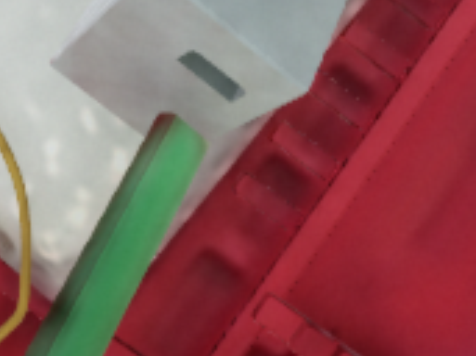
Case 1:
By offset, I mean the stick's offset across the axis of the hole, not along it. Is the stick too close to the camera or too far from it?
Too far
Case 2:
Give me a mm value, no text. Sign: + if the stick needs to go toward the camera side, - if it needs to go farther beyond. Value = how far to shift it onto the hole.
6.0
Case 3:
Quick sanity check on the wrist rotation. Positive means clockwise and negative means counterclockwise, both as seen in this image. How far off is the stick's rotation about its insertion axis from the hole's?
24.9°
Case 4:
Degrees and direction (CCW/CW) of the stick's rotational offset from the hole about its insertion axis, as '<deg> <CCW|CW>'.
24.9 CW
